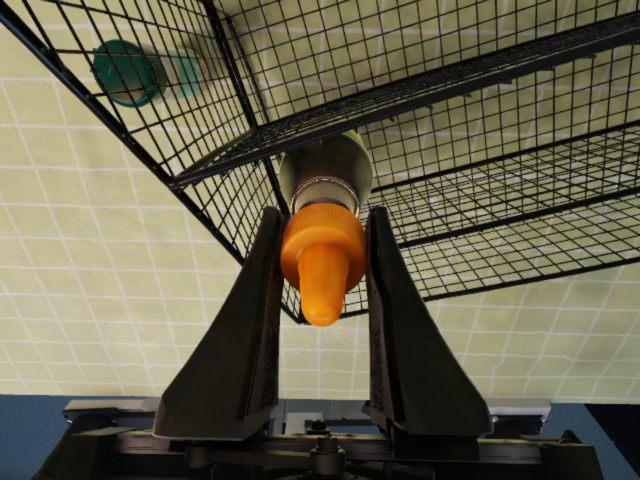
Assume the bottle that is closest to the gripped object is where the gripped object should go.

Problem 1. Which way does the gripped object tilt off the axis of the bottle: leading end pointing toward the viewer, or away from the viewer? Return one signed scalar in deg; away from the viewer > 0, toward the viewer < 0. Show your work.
If it were straight, the gripped object would be seen about 27° from end-on
It's seen about 28° from end-on
Its tail end leans 28 - 27 = 1° away from the viewer, so its leading end points toward the viewer
Answer: -1
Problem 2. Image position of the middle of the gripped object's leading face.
[324, 239]
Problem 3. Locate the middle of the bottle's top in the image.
[324, 213]
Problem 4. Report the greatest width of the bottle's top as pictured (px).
58
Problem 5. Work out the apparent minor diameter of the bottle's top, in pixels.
53
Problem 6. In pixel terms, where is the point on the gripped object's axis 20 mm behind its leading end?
[323, 268]
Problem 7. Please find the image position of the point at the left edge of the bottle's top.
[295, 212]
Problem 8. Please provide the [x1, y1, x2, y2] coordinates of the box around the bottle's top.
[296, 185, 353, 239]
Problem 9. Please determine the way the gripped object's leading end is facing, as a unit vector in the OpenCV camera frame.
[0.03, -0.48, 0.88]
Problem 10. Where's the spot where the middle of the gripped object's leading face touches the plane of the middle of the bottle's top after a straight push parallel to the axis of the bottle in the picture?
[325, 217]
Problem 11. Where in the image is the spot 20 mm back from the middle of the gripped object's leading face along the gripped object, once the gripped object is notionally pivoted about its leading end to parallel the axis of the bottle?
[323, 267]
